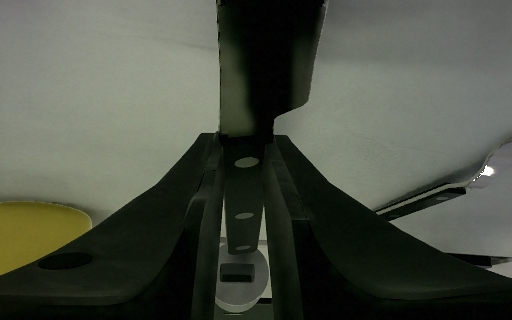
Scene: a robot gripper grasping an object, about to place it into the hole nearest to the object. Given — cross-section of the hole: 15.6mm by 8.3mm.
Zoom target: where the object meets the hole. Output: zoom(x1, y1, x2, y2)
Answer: zoom(180, 180, 300, 300)
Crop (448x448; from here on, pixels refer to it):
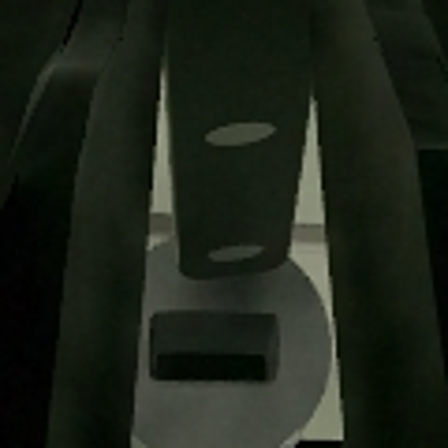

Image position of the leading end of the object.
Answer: (230, 256)

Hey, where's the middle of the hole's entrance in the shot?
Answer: (214, 346)

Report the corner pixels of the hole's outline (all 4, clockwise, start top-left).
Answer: (149, 310), (279, 312), (279, 383), (147, 381)

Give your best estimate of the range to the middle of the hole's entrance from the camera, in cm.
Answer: 23.0 cm

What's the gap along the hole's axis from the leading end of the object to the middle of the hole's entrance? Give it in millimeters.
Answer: Can't tell exactly when looking along the axis: about 0 to 12 mm. A look from the side would help.

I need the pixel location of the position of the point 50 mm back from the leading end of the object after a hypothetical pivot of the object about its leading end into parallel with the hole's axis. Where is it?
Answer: (242, 161)

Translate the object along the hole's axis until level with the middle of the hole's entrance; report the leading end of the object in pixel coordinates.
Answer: (230, 258)

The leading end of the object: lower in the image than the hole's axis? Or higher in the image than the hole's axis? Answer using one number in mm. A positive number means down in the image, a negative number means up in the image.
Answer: -10.6

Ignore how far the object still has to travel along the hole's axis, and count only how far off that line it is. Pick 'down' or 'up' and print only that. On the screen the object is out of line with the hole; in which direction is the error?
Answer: up

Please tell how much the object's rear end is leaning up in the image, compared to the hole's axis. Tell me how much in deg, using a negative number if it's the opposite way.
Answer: 3

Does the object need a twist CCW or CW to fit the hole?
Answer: It needs a 9° twist CW.

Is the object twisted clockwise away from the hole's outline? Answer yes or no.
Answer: No

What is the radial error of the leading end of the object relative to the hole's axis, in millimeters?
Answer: 10.7 mm
